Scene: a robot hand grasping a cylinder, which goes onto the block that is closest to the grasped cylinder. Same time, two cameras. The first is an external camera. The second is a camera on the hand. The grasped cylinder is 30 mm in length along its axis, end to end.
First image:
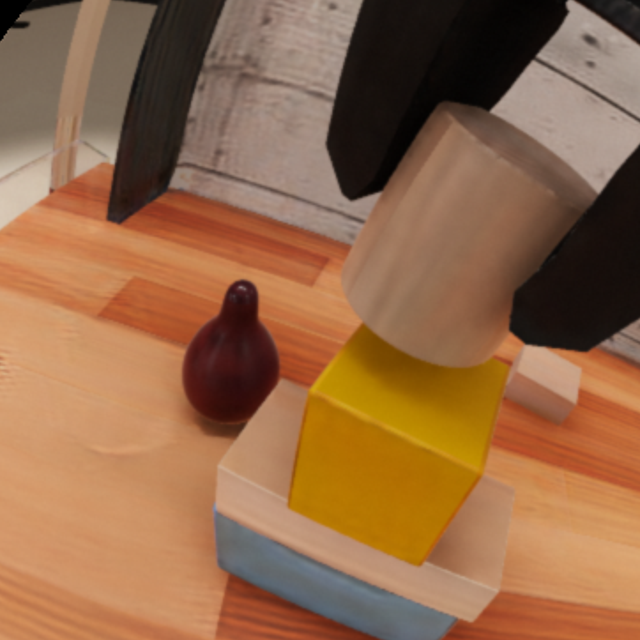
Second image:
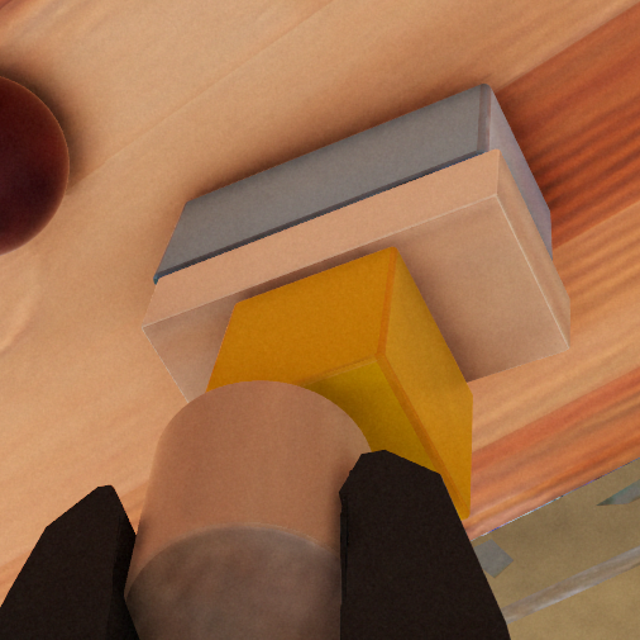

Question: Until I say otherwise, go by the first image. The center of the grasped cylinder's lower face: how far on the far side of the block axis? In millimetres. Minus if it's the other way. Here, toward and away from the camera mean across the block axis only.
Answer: 7.6

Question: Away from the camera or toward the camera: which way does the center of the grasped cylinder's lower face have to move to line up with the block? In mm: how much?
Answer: toward, 7.6 mm

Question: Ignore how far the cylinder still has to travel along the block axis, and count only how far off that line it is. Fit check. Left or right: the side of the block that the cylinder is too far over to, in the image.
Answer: Left
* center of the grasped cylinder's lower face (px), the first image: [421, 304]
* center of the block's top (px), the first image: [424, 374]
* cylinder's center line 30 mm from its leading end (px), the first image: [529, 152]
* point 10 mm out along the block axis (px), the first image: [448, 326]
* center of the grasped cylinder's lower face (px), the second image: [264, 473]
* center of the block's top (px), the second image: [333, 469]
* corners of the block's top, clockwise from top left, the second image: [192, 417], [382, 353], [472, 520], [289, 573]
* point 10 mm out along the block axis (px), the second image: [325, 517]
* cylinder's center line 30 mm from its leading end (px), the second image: [249, 628]
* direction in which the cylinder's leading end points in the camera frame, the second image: [0.05, -0.46, 0.89]
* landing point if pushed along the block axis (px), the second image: [271, 441]
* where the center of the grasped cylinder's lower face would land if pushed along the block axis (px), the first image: [406, 337]
